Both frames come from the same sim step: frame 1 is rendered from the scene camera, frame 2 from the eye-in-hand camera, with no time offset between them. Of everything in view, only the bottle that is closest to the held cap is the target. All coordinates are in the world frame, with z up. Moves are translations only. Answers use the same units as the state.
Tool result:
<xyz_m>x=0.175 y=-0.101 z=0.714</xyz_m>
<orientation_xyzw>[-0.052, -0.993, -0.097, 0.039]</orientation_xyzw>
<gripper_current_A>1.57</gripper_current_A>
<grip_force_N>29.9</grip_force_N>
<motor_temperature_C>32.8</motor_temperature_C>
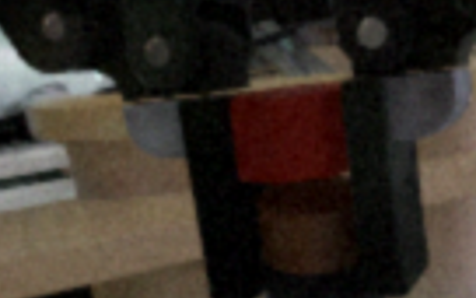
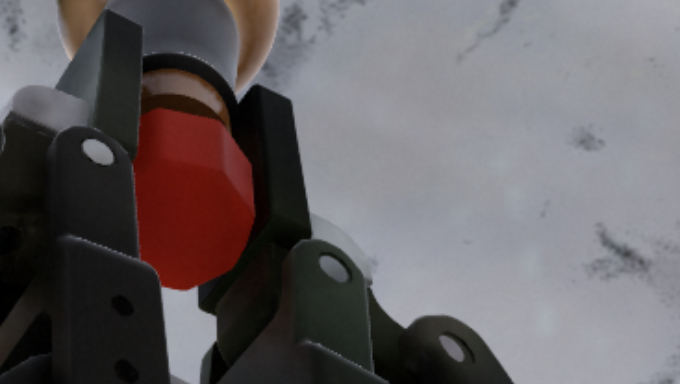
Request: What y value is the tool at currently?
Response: -0.101 m

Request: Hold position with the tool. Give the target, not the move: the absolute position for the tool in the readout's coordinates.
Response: x=0.175 y=-0.101 z=0.714
